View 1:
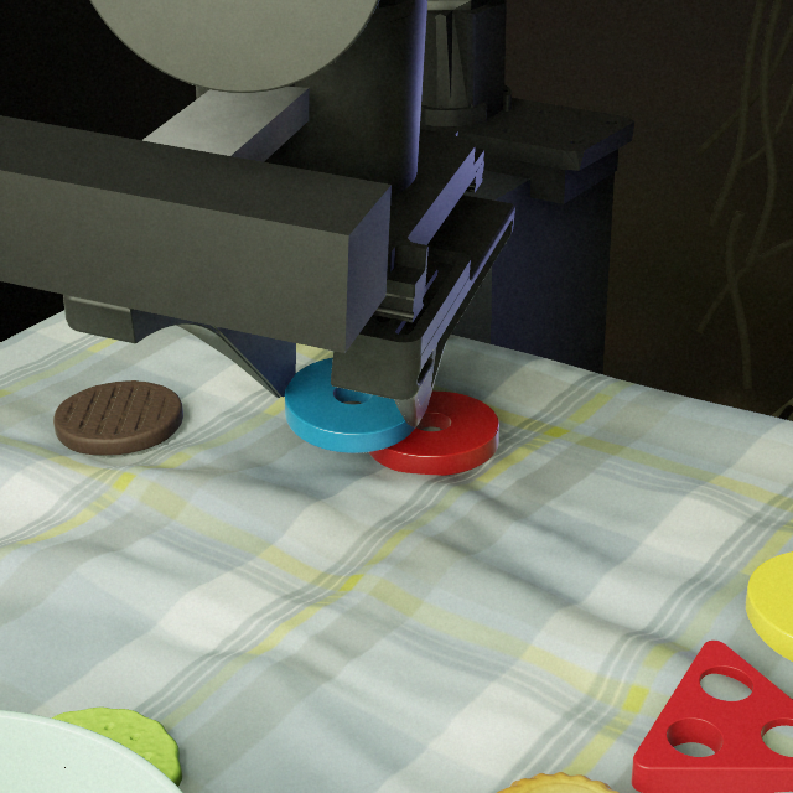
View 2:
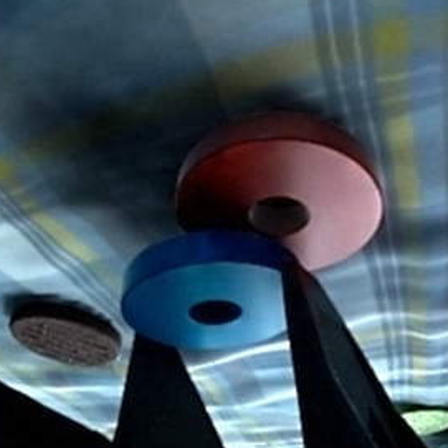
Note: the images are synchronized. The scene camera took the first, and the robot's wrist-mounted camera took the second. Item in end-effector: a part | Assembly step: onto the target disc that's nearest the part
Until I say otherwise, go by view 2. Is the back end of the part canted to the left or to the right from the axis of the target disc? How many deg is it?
right, 8 degrees
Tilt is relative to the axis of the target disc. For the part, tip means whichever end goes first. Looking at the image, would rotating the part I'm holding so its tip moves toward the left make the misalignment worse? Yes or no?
Yes
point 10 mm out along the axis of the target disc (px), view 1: [431, 395]
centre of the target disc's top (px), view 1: [432, 421]
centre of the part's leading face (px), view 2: [213, 283]
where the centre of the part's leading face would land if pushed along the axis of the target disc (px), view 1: [353, 423]
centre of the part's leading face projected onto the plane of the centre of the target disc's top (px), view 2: [214, 270]
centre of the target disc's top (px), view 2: [279, 217]
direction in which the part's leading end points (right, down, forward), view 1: [-0.03, 0.81, 0.58]
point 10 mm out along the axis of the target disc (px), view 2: [278, 255]
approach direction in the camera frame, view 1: [0.02, 0.88, 0.47]
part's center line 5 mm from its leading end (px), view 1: [352, 400]
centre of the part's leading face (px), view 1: [352, 412]
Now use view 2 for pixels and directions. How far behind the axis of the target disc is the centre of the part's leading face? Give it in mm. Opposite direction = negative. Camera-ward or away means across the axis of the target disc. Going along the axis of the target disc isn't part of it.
22.4
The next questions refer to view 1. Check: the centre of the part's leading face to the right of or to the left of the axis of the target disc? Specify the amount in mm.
left, 26.5 mm
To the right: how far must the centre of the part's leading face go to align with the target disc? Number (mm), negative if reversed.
26.5
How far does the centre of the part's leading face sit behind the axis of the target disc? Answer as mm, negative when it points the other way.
0.5
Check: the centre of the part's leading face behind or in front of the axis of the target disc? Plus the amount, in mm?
behind, 0.5 mm
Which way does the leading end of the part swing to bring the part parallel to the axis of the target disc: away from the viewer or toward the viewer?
toward
